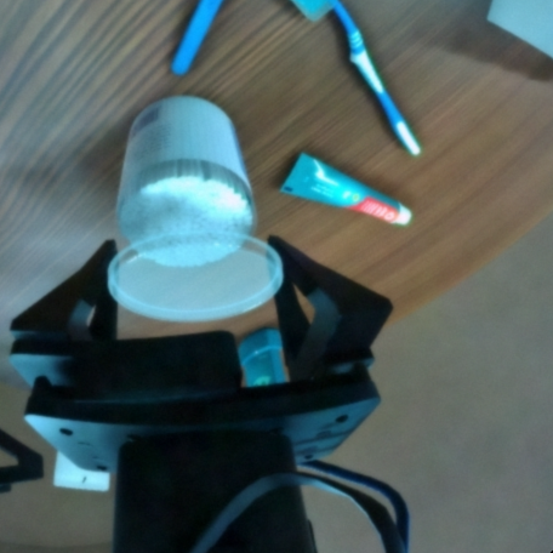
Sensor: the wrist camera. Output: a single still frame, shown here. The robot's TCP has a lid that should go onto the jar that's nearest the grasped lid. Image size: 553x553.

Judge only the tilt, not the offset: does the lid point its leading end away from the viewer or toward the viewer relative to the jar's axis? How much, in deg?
toward, 6°
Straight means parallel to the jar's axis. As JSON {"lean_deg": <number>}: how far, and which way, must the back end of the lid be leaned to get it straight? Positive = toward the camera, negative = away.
{"lean_deg": 6}
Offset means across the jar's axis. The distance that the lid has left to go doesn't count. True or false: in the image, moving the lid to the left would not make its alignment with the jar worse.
True
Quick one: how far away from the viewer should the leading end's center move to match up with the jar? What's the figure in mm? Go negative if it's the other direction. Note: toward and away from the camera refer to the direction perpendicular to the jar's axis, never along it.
-0.2
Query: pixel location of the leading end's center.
x=195, y=279
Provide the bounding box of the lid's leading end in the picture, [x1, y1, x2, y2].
[108, 228, 281, 312]
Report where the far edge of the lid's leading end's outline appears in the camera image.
x=197, y=311
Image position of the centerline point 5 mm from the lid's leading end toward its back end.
x=196, y=288
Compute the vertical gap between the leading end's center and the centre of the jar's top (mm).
32.1 mm
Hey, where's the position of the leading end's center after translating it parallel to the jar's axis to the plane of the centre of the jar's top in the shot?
x=191, y=228
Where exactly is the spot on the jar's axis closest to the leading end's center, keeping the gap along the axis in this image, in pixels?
x=189, y=279
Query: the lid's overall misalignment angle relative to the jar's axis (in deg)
6°
